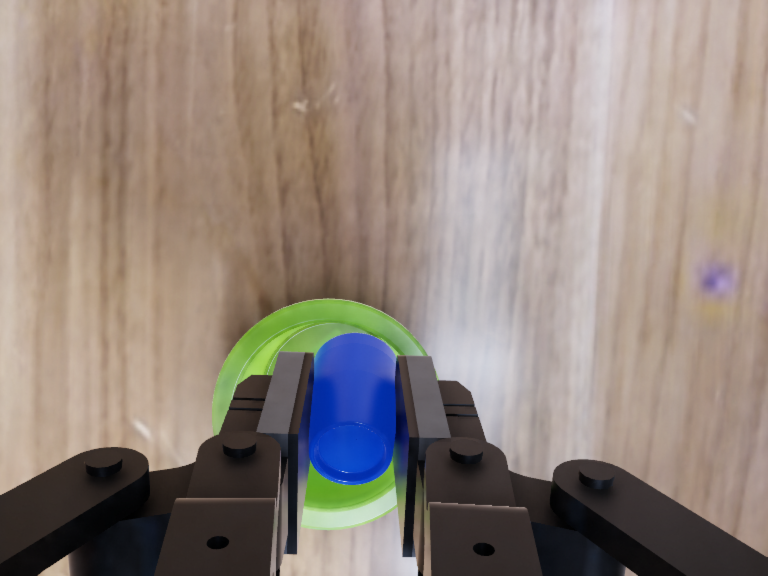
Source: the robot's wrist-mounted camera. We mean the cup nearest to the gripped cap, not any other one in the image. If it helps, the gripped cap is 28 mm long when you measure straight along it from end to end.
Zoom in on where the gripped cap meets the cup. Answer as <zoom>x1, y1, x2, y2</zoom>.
<zoom>120, 126, 570, 576</zoom>
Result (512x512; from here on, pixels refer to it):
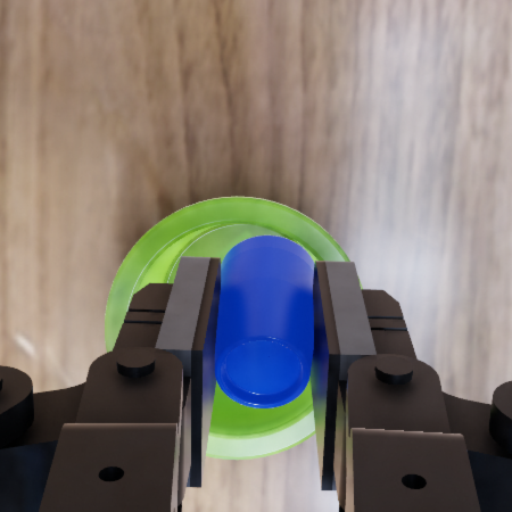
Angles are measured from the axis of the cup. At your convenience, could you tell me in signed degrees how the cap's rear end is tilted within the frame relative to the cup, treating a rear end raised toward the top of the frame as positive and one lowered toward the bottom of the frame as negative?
-27°
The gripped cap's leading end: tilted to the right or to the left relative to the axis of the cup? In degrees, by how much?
1 deg right
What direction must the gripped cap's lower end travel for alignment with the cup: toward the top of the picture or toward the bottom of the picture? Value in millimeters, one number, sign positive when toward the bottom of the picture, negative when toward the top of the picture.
11.3
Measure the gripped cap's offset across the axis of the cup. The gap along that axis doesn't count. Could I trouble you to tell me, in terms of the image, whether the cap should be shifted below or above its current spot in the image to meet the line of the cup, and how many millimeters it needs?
Below, 11.3 mm
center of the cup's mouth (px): (236, 329)
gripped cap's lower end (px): (268, 275)
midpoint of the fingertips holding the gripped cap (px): (265, 327)
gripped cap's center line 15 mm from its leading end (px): (265, 325)
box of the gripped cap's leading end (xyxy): [219, 234, 317, 314]
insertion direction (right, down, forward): [-0.02, -0.04, 1.00]
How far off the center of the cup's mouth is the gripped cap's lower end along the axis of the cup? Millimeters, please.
Hard to tell from nearly end-on: about 0 to 20 mm. A look from the side would settle it.
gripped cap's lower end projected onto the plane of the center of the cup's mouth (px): (268, 271)
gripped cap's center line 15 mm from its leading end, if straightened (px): (267, 287)
